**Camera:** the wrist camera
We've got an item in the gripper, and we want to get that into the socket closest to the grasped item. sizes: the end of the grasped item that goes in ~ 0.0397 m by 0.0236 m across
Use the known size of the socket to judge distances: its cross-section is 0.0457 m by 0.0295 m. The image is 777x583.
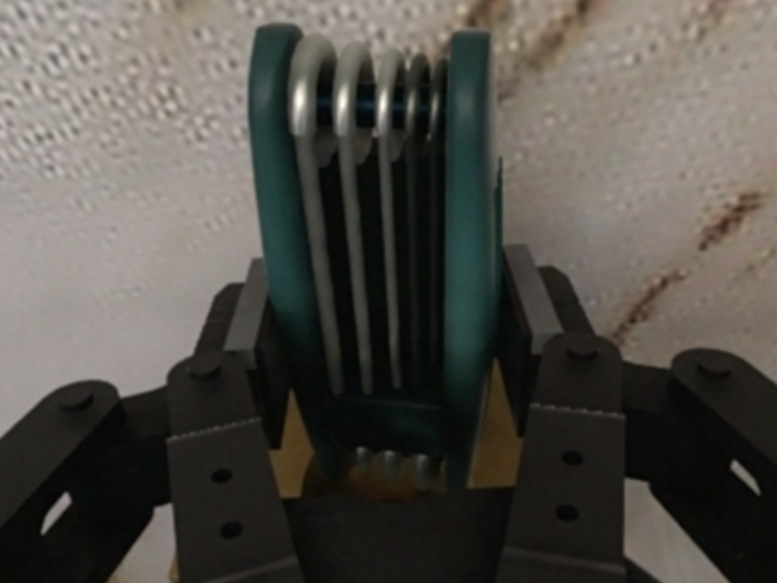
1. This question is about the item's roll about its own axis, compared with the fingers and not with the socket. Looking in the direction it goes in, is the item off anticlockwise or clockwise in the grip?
clockwise

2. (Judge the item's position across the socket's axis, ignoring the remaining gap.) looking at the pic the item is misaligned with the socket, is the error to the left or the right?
to the right

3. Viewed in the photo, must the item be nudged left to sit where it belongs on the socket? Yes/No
Yes

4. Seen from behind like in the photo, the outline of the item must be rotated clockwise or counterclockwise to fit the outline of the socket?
counterclockwise
